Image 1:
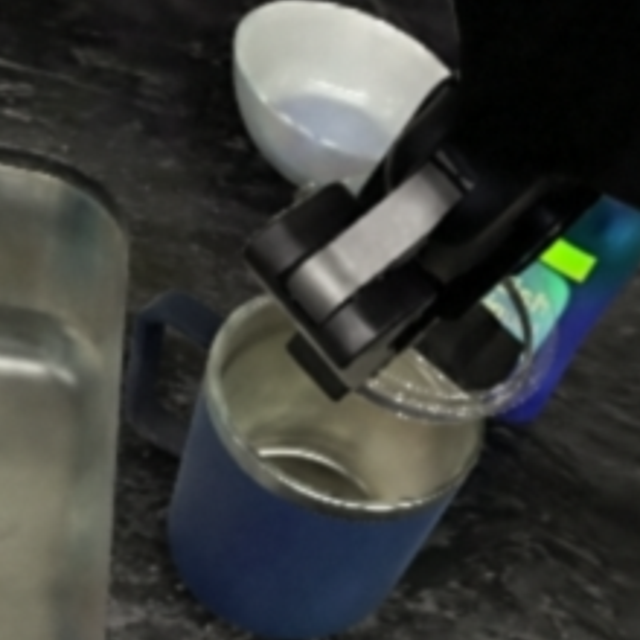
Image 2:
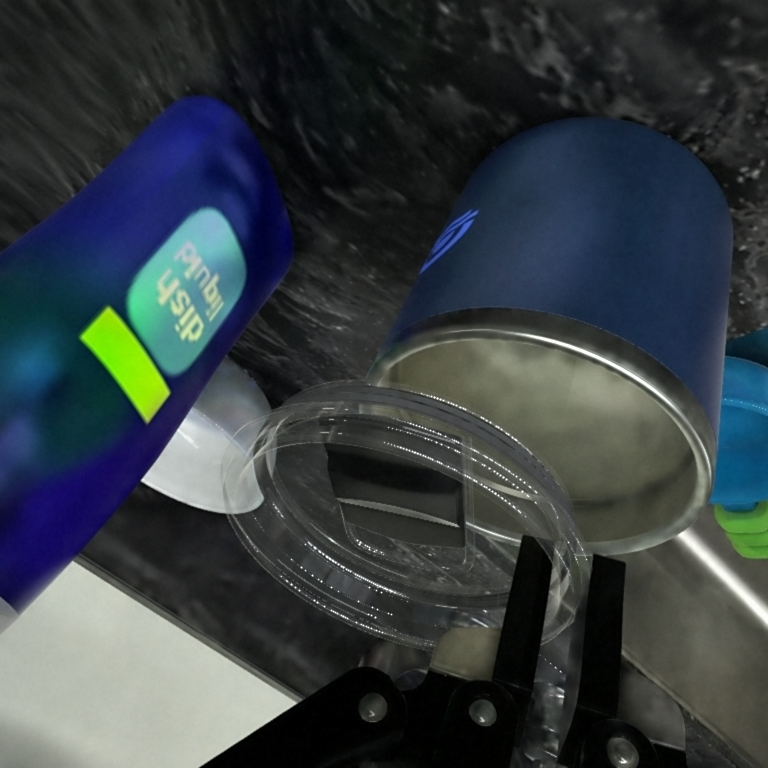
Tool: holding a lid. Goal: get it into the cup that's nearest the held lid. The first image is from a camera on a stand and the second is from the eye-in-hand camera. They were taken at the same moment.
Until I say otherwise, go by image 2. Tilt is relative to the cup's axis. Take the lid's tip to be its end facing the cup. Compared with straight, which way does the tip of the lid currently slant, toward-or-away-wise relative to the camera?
Away from the camera
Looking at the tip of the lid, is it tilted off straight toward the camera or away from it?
Away
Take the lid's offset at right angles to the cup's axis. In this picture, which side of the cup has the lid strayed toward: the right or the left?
It has strayed toward the left.
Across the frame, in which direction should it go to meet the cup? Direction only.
right
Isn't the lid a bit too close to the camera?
No
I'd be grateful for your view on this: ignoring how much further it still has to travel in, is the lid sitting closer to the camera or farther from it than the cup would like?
farther
